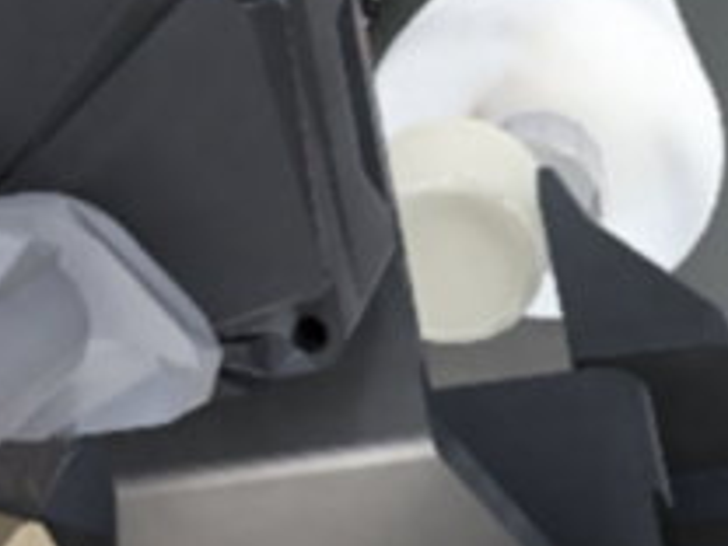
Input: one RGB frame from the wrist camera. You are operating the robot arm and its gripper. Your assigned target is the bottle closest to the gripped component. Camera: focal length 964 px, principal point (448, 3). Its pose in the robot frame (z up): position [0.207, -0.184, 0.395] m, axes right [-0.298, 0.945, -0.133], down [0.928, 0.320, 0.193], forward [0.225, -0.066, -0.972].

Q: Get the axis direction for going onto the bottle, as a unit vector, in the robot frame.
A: [0.00, 0.00, -1.00]

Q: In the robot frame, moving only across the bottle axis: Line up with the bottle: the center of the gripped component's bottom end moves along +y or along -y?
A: +y

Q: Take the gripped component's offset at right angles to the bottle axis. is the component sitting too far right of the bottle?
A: no

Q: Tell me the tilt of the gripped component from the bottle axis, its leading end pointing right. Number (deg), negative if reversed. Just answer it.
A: -6

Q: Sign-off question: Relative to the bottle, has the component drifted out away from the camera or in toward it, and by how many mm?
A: In toward the camera, 1.6 mm

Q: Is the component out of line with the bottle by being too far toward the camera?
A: Yes

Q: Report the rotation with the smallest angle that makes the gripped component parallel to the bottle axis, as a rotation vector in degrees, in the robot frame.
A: [6, -4, 0]

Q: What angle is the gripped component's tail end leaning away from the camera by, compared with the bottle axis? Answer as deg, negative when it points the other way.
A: 5

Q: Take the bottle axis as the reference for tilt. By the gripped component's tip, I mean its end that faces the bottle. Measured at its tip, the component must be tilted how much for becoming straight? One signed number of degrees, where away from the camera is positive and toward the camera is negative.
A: +5°

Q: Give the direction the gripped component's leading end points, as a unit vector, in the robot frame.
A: [-0.07, -0.11, -0.99]

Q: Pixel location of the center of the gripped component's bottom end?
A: (454, 200)

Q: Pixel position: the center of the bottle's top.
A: (535, 207)

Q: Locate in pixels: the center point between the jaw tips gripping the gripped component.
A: (450, 207)

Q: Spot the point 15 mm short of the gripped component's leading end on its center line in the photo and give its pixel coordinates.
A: (450, 237)

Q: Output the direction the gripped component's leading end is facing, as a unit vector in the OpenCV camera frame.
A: [0.05, -0.29, 0.95]

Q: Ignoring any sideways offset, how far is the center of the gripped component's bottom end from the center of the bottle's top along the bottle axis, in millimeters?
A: 10.1 mm

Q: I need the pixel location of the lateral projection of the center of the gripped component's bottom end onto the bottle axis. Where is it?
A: (533, 226)

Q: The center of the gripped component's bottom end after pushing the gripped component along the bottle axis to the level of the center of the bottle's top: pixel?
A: (459, 182)

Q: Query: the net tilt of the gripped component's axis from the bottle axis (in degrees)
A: 8
